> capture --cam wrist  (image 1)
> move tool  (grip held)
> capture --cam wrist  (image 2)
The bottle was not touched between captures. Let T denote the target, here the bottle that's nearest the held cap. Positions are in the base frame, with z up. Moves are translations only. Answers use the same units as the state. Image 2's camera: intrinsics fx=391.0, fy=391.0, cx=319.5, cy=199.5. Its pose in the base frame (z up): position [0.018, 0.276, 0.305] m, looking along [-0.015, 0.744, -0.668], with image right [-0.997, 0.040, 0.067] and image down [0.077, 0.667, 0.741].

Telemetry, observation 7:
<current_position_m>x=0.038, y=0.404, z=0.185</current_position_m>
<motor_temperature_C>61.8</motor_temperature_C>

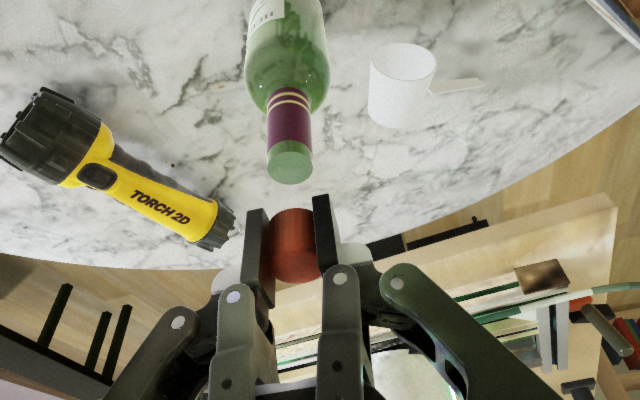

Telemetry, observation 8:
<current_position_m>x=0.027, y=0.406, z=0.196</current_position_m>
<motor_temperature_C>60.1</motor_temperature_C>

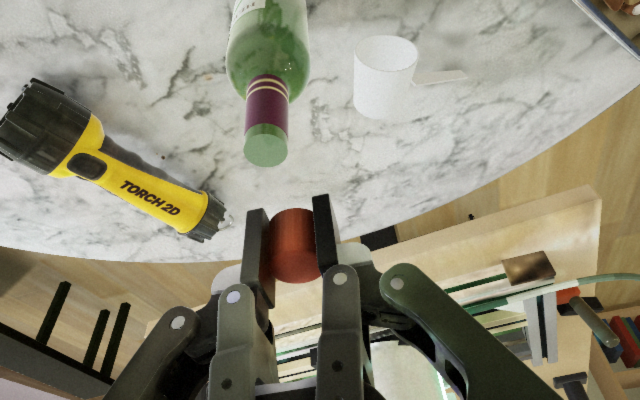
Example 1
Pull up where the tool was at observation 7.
x=0.038, y=0.404, z=0.185

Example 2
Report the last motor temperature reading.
60.1 C
